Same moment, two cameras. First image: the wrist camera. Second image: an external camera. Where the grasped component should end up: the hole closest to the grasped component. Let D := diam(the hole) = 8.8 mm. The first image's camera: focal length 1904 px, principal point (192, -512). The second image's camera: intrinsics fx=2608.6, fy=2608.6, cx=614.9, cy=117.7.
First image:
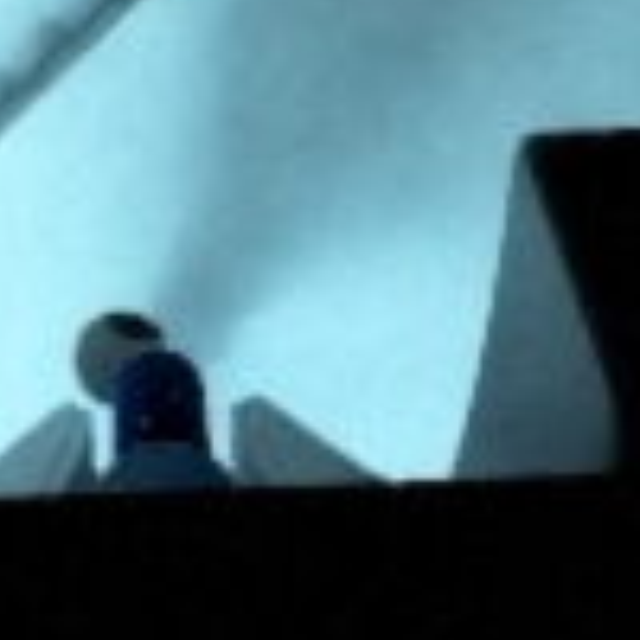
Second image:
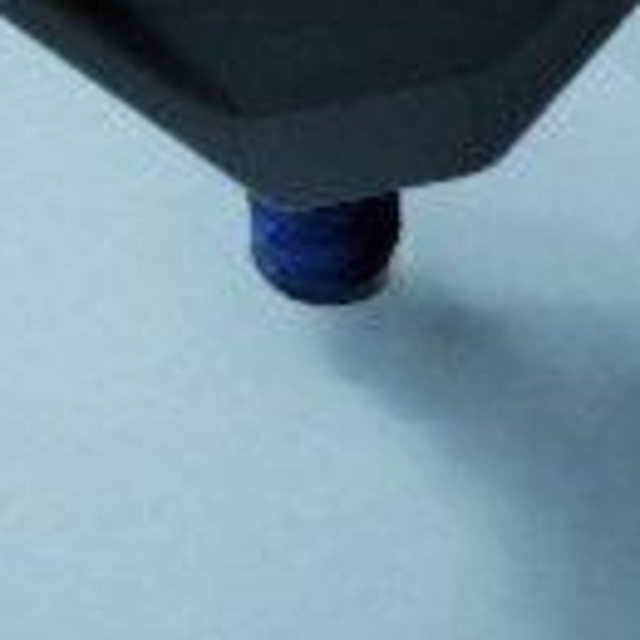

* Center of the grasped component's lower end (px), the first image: (157, 393)
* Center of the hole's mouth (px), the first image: (122, 360)
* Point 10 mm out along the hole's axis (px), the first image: (107, 412)
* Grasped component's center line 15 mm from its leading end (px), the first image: (161, 482)
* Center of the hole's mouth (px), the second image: (331, 241)
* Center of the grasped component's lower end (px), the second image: (327, 228)
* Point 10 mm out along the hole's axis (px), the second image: (326, 132)
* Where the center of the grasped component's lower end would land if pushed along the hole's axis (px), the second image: (330, 298)
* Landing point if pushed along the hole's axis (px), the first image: (166, 359)

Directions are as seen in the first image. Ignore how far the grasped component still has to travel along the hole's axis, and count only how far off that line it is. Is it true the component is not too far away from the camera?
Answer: Yes

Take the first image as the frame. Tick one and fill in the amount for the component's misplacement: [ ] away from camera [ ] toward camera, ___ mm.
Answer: Toward camera, 1.3 mm

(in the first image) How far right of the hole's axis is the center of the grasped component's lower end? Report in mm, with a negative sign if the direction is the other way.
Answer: +3.9

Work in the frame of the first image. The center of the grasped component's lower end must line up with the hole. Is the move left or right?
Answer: Left

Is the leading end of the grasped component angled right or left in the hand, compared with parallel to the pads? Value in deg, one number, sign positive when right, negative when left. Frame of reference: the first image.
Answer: -1

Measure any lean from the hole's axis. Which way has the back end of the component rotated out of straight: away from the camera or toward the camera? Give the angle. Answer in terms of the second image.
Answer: Toward the camera, 7°

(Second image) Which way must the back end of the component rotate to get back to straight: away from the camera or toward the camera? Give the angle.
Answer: Away from the camera, 7°
